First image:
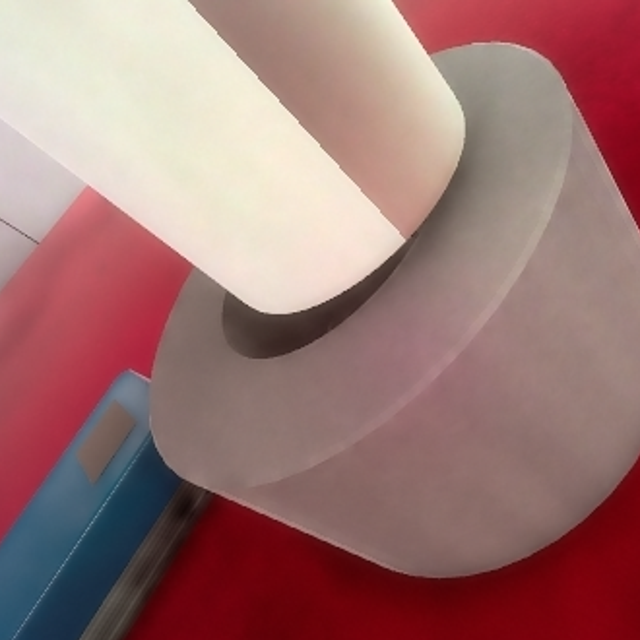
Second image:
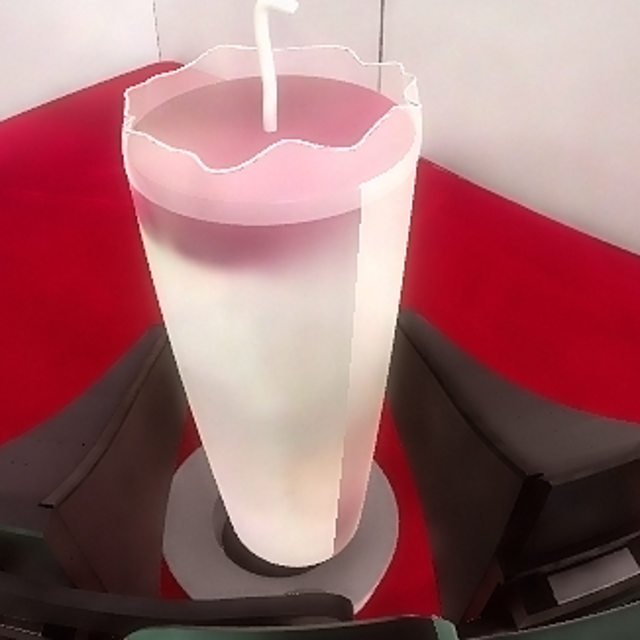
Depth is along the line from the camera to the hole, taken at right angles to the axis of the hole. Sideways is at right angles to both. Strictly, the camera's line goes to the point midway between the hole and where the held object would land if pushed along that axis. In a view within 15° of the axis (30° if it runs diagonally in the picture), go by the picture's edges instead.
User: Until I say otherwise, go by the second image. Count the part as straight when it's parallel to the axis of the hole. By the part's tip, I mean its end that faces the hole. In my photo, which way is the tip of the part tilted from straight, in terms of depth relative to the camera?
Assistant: Toward the camera
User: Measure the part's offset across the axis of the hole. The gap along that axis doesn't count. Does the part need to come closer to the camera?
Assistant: Yes.
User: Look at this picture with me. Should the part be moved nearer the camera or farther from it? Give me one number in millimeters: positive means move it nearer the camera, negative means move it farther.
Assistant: +2 mm
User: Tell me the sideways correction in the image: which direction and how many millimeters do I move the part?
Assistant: Left, 7 mm
